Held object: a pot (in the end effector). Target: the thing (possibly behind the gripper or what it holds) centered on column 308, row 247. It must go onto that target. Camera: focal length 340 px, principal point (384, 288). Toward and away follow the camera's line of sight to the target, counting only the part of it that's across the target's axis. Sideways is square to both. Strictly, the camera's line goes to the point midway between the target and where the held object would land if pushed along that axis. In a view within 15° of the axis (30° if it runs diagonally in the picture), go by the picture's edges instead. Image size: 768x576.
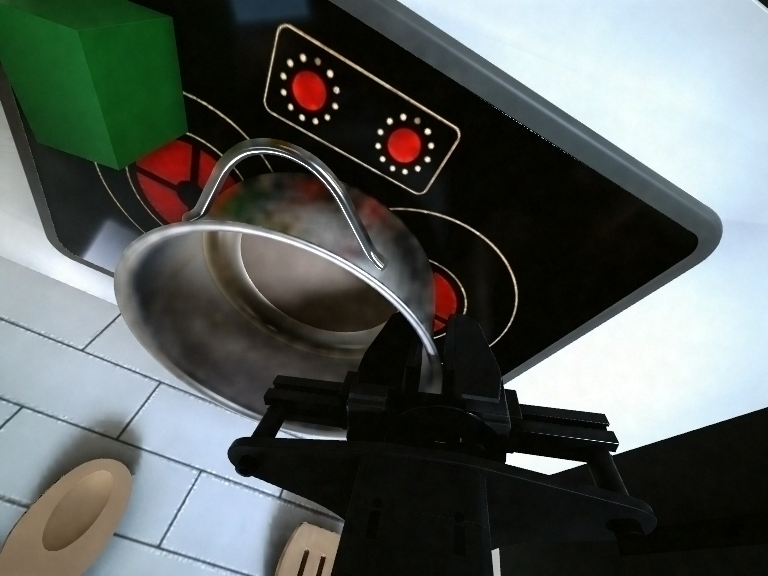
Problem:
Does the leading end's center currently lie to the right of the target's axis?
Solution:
yes
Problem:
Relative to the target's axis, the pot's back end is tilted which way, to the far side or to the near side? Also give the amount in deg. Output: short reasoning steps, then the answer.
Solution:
If it were straight, the pot would be seen about 46° from end-on
It's seen about 45° from end-on
Its back end leans 46 - 45 = 1° to the near side, so its leading end points to the far side
Answer: 1° to the near side
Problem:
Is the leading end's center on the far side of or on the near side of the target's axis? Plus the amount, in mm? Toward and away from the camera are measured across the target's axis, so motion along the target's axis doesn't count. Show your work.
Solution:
Leading end at (322, 275), target at (308, 247)
Gap along the axis ≈ 5.0 mm
Pushed straight on, it lands at (325, 268)
Its miss has a component of 10.7 px to the far side
Scale that way ≈ 1.48 px/mm
Offset = 10.7 / 1.48 = 7.2 mm
Answer: 7.2 mm to the far side
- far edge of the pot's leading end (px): (292, 326)
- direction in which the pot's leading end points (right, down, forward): [0.19, -0.66, 0.73]
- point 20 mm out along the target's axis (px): (292, 273)
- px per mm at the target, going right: 2.2
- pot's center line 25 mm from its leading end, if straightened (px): (304, 311)
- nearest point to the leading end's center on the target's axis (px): (304, 253)
